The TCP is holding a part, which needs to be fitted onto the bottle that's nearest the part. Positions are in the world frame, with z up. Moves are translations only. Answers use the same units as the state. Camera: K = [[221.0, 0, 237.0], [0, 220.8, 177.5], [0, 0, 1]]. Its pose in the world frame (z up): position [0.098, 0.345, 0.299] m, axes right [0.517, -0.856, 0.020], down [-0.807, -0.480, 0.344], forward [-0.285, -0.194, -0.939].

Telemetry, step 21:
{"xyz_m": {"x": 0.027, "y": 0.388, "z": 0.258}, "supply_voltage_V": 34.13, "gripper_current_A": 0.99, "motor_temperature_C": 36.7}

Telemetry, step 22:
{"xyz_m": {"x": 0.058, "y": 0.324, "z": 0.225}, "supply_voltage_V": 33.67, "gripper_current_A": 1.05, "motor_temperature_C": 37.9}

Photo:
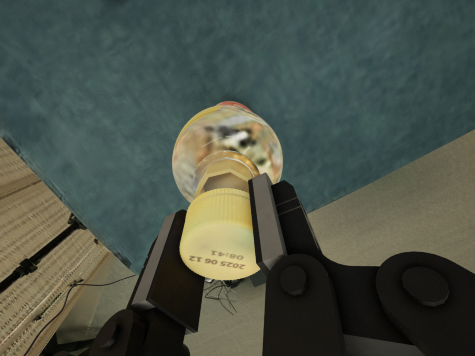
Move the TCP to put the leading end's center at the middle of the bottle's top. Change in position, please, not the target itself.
{"x": 0.005, "y": 0.003, "z": -0.006}
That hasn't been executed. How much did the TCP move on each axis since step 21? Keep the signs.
{"x": 0.031, "y": -0.064, "z": -0.033}
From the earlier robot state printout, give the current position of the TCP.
{"x": 0.058, "y": 0.324, "z": 0.225}
